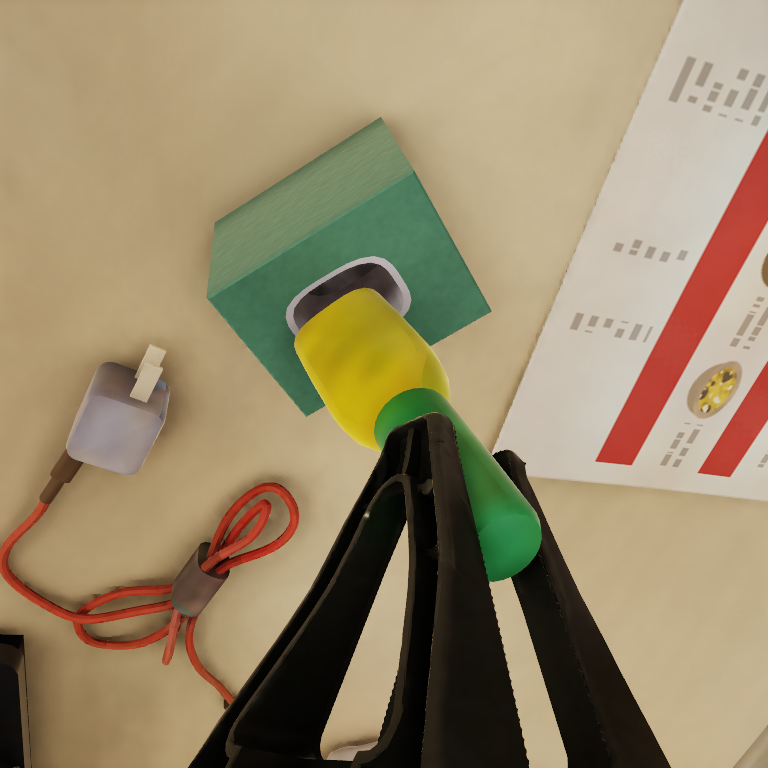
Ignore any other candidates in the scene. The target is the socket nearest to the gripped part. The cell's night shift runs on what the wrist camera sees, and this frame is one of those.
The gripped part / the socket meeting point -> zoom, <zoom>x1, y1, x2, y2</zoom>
<zoom>150, 190, 470, 510</zoom>
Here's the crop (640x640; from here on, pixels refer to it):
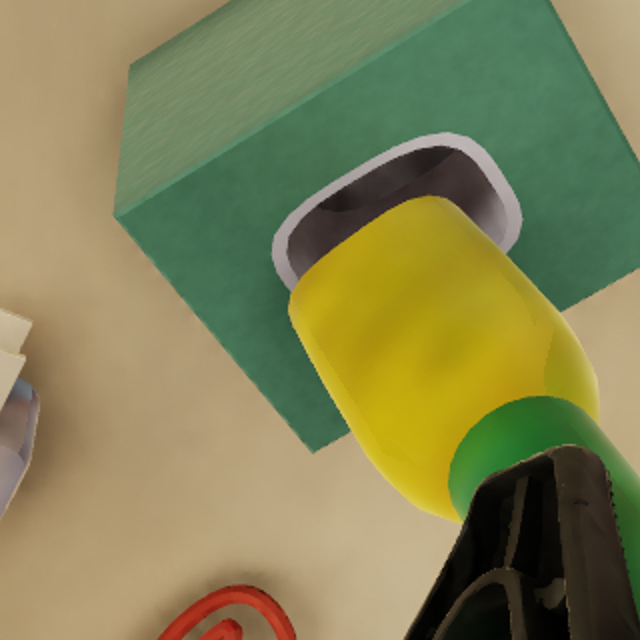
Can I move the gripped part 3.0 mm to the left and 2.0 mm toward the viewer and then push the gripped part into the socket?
No. That move goes the wrong way. Swing the gripped part's rear end 11 degrees to the left and 4 degrees away from the viewer, pivoting on its leading end. Shift the gripped part 3.0 mm to the right and 2.0 mm toward the viewer. Then slide it straight in.
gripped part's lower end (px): (386, 280)
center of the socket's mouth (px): (397, 237)
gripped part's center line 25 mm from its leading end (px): (441, 354)
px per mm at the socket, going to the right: 6.8
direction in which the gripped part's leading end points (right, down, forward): [-0.33, -0.44, 0.84]
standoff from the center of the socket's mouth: 8.3 mm
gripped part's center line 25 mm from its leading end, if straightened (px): (407, 375)
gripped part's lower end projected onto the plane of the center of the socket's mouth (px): (380, 253)
